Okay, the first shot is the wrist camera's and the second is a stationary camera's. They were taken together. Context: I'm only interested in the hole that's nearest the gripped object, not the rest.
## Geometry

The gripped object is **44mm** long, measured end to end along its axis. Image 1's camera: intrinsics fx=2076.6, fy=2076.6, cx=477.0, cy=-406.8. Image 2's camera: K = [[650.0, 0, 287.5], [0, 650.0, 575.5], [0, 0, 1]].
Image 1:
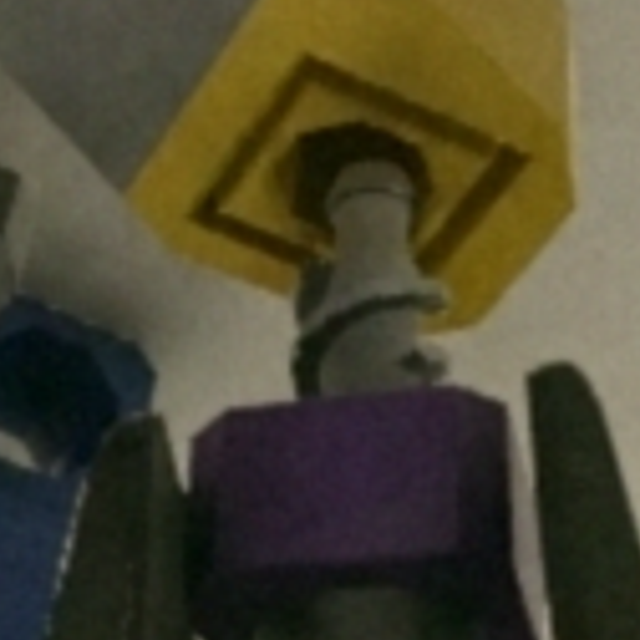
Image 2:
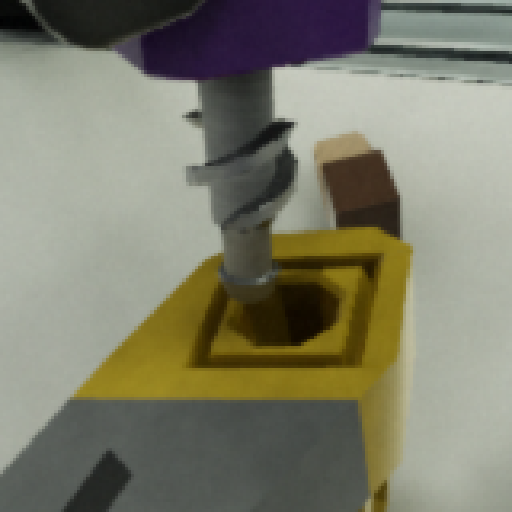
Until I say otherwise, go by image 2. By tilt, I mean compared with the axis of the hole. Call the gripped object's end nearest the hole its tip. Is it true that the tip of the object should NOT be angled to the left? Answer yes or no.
yes
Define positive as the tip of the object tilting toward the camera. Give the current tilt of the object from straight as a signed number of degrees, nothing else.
5
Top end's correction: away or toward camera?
toward
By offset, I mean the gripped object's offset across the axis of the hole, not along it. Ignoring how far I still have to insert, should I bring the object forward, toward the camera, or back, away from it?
I should bring it forward.
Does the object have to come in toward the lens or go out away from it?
in
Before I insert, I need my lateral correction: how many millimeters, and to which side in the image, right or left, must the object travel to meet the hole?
3.8 mm, right
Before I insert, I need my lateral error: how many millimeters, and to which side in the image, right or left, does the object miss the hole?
3.8 mm, left
